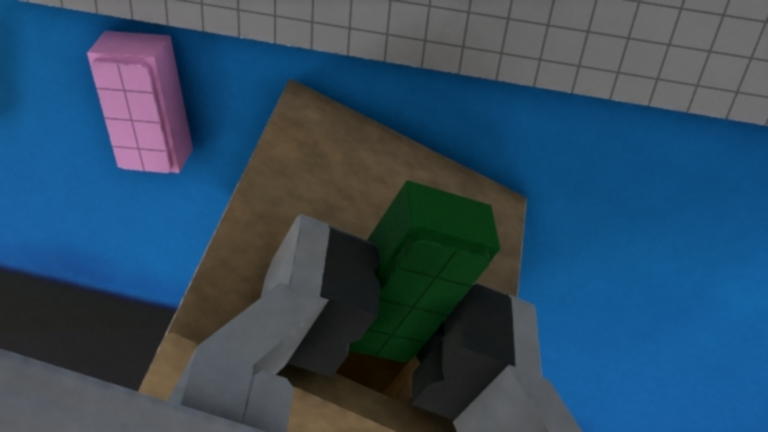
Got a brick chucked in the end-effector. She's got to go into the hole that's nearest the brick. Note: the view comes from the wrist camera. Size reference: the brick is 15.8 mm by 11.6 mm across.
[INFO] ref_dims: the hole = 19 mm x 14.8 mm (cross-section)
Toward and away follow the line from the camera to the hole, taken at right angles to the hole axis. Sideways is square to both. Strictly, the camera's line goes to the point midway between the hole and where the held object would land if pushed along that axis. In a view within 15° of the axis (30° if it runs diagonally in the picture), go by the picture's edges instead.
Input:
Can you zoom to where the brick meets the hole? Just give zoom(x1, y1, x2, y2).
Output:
zoom(240, 112, 560, 432)
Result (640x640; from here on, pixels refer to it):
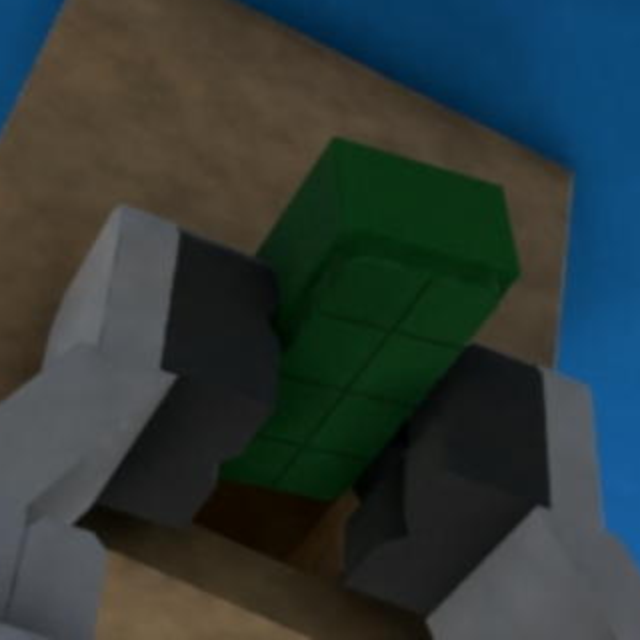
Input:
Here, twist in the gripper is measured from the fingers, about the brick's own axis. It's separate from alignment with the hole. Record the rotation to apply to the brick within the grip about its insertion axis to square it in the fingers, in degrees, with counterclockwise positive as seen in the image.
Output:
-8°
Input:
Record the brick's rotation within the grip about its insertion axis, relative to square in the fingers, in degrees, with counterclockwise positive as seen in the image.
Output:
+8°
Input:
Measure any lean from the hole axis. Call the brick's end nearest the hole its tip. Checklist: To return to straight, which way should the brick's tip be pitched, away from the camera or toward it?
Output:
The tip should be pitched 2° away from the camera.
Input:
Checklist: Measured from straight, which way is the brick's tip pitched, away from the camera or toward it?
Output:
The tip is pitched 2° toward the camera.
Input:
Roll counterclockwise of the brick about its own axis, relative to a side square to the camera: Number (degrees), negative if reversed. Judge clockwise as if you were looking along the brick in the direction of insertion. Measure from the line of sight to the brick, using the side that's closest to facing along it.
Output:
+32
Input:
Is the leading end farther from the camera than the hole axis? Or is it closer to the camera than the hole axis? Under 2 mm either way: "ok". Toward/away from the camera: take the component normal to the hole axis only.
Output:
ok
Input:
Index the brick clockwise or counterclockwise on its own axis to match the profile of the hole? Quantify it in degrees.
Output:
clockwise, 15 degrees
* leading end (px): (259,444)
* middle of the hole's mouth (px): (263,483)
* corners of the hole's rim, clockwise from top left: (186,380), (367,464), (343,591), (149,503)
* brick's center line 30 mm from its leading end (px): (419,227)
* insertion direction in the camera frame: [-0.43, 0.63, 0.65]
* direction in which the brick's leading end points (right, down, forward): [-0.43, 0.65, 0.63]
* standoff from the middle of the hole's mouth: 3 mm
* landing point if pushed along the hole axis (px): (245,462)
